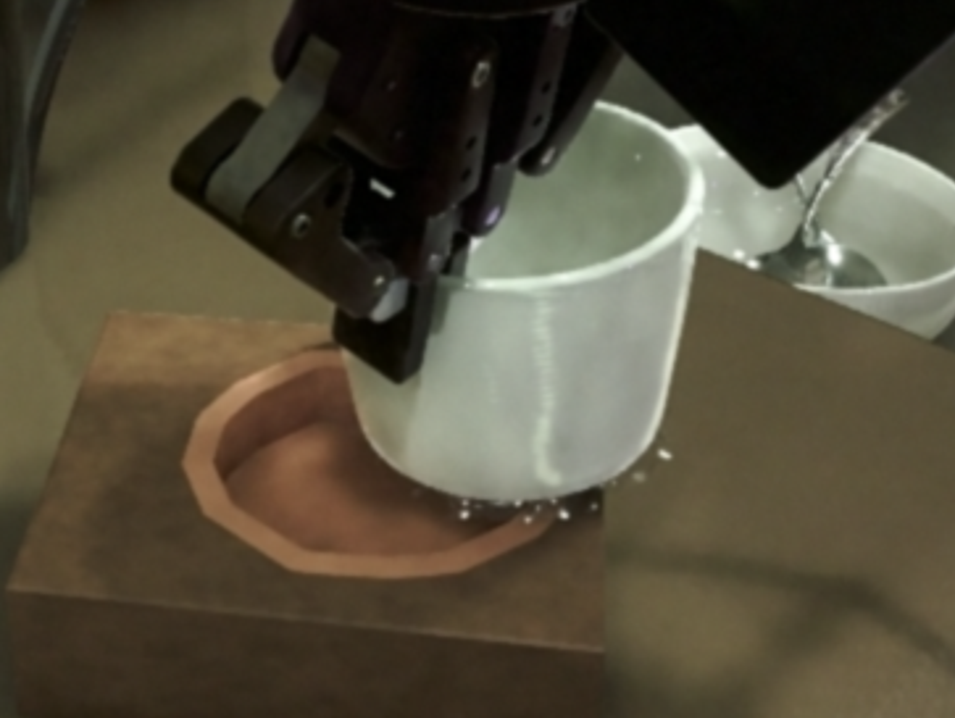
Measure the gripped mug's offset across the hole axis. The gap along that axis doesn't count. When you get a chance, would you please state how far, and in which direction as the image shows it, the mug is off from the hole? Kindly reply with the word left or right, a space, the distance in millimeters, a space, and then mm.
right 32.6 mm

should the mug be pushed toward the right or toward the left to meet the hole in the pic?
toward the left

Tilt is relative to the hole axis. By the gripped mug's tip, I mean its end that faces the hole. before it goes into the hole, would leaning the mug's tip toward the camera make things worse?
no

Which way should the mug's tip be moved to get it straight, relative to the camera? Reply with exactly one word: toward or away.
toward

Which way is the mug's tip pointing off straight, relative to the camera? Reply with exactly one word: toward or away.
away

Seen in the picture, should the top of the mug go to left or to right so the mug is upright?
right

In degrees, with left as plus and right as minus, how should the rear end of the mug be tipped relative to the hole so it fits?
-4°

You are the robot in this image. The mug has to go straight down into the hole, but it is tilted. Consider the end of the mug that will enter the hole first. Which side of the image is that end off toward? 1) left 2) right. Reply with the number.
2

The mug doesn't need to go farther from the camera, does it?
No, it doesn't.
